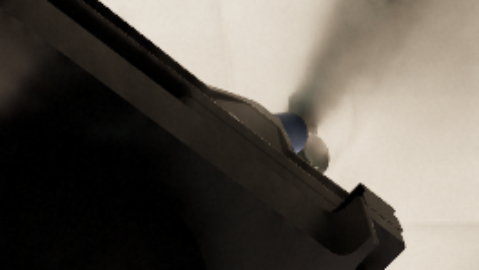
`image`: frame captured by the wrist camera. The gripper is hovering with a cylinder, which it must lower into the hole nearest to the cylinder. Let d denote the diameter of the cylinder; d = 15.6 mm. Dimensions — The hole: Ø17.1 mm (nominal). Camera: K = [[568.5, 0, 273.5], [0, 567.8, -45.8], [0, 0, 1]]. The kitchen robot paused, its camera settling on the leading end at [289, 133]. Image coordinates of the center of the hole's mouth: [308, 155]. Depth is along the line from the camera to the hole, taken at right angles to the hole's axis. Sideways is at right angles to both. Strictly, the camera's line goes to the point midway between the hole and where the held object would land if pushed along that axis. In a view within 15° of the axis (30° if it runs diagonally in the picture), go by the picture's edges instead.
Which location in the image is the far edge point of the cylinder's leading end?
[272, 141]

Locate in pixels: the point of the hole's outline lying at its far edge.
[290, 164]

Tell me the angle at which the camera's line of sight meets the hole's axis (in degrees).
28°

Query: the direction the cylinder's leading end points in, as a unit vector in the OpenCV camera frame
[0.41, 0.22, 0.89]

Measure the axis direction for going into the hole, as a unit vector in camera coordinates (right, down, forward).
[0.47, 0.08, 0.88]

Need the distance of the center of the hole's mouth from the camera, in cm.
23.2 cm

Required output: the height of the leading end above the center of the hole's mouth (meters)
0.0025 m

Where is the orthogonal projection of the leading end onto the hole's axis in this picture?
[305, 156]

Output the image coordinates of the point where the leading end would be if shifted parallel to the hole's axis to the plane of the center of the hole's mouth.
[292, 131]

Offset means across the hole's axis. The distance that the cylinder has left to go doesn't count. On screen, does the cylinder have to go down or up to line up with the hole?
Down

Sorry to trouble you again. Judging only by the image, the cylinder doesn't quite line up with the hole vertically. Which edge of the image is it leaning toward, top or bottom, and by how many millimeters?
Top, 10.5 mm

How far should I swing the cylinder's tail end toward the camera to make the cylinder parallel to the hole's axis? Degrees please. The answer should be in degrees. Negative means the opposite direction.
-7
